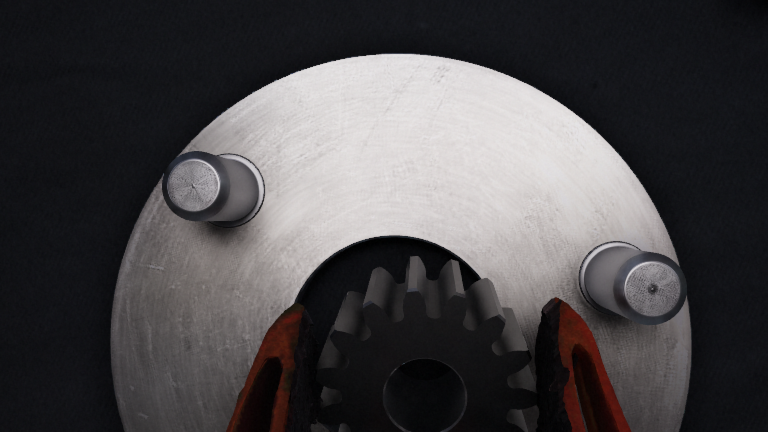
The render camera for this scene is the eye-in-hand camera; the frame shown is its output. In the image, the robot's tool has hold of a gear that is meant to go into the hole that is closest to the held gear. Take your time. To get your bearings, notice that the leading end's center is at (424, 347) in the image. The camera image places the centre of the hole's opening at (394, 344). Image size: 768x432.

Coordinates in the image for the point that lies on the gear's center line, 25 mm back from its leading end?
(424, 396)
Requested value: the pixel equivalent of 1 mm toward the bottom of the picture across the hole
4.2
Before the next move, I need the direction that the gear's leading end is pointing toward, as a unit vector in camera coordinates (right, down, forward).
[0.06, -0.18, 0.98]
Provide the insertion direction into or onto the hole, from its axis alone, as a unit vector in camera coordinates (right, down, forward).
[0.06, 0.00, 1.00]
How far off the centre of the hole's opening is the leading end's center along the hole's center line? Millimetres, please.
Can't tell exactly from nearly end-on: about 0 to 17 mm. A side view would help.
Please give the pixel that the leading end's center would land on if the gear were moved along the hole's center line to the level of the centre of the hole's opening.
(424, 341)
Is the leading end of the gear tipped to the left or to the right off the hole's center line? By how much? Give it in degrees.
0 degrees
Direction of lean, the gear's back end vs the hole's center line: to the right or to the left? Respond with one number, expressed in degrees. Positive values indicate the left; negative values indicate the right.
0
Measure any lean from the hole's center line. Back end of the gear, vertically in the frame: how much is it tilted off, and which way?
11°, down
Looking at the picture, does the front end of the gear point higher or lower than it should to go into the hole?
higher
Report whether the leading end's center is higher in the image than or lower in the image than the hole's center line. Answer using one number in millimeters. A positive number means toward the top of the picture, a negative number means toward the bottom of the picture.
+0.7
